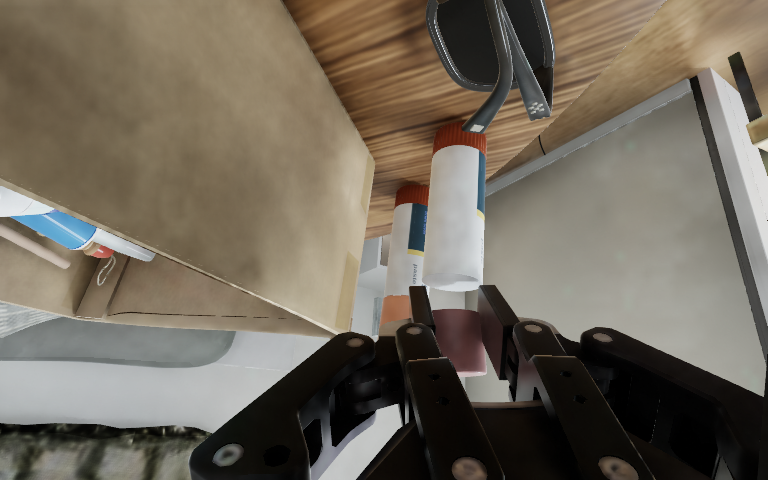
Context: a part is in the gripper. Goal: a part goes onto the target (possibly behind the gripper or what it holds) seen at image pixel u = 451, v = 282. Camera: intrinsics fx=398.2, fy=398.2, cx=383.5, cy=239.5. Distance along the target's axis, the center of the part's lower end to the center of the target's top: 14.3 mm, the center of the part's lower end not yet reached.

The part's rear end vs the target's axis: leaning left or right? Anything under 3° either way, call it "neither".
Right

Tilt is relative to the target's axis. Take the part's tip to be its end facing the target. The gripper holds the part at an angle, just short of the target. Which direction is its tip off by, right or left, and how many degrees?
Left, 6 degrees

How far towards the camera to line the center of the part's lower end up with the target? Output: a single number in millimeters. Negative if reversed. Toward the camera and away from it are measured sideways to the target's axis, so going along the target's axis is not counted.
2.6

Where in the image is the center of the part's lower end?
[449, 316]

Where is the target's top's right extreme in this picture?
[482, 285]

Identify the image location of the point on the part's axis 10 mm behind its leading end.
[450, 339]

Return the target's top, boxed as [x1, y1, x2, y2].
[421, 273, 482, 291]

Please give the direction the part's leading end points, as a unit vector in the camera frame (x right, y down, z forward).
[0.02, -0.92, 0.39]

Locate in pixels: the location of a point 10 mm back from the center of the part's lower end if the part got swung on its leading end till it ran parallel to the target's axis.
[448, 339]

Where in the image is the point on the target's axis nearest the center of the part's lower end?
[449, 314]

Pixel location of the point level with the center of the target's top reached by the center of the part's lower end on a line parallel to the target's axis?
[451, 284]
